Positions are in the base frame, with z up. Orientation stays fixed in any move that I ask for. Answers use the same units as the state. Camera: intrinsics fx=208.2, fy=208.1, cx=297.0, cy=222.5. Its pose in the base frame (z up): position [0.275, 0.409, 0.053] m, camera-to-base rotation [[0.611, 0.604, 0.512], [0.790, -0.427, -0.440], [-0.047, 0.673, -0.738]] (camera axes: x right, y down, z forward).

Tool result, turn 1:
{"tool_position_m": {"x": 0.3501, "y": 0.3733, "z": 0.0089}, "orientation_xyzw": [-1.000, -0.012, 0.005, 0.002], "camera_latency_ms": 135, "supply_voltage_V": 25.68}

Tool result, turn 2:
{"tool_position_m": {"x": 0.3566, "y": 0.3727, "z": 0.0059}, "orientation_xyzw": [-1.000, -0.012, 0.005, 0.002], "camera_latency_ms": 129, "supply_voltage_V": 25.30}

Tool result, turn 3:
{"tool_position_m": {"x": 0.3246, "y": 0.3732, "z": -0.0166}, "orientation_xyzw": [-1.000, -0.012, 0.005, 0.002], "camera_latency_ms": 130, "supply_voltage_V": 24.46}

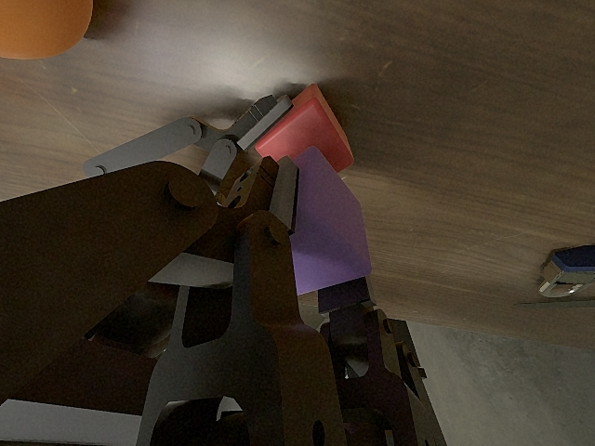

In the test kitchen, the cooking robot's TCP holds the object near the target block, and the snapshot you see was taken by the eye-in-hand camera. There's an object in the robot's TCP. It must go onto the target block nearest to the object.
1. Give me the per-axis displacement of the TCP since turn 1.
{"x": -0.0255, "y": -0.0001, "z": -0.0255}
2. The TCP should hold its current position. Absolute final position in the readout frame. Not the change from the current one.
{"x": 0.3246, "y": 0.3732, "z": -0.0166}
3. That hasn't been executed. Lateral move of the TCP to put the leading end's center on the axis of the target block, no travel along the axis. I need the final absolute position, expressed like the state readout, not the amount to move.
{"x": 0.3148, "y": 0.3795, "z": -0.0166}
